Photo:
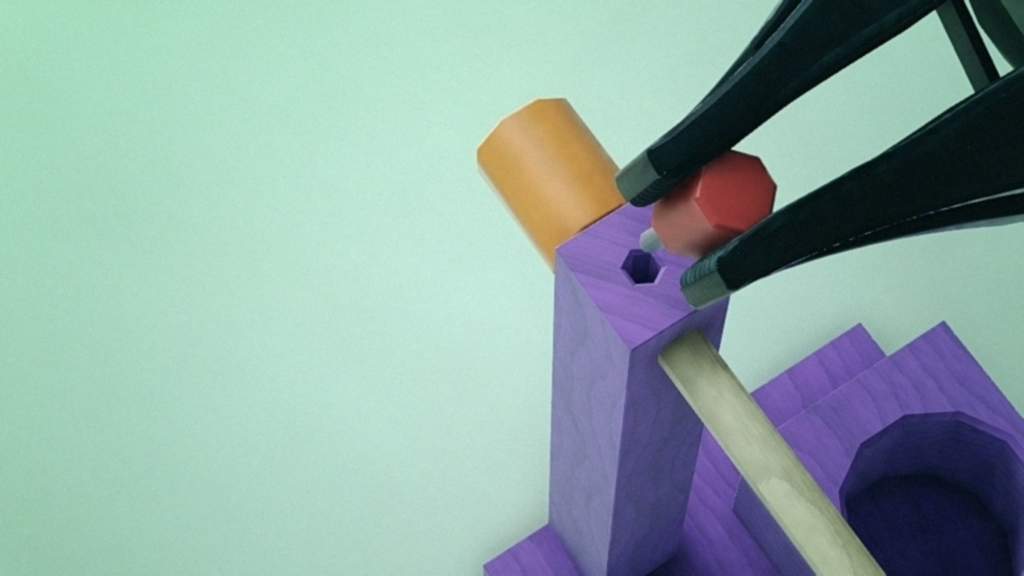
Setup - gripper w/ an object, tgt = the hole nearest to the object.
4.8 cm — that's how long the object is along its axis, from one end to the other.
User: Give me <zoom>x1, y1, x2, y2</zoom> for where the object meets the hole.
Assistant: <zoom>540, 160, 730, 350</zoom>
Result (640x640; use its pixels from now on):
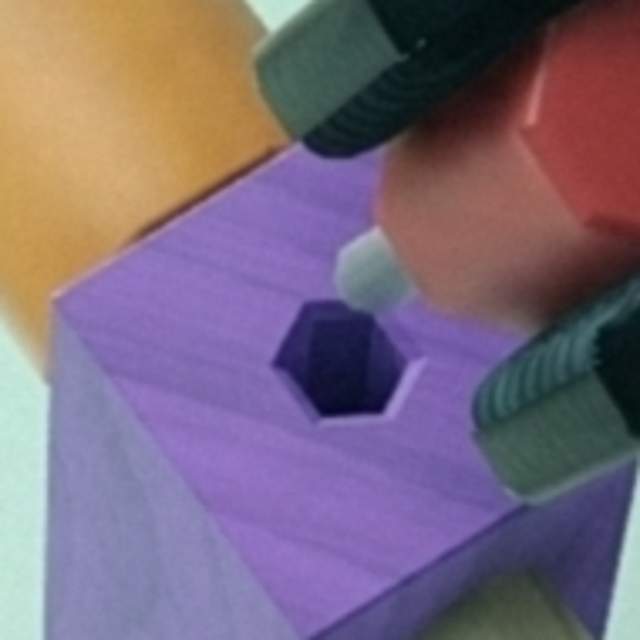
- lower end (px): [356, 285]
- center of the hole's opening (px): [348, 362]
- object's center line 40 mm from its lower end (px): [608, 137]
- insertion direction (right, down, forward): [0.01, 0.39, 0.92]
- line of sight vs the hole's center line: 23.8 degrees
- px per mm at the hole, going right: 19.0
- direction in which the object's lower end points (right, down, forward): [-0.24, 0.15, 0.96]
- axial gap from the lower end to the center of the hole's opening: 9.5 mm
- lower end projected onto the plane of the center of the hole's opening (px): [347, 359]

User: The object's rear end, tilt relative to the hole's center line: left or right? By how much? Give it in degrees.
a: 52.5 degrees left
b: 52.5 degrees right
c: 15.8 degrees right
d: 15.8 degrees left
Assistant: c

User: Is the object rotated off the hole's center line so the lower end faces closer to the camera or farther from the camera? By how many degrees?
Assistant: farther, 12.1 degrees

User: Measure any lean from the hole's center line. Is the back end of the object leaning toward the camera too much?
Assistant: Yes

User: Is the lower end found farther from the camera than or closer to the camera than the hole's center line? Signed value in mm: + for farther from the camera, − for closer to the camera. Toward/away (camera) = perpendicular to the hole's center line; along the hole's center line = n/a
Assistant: 0.2
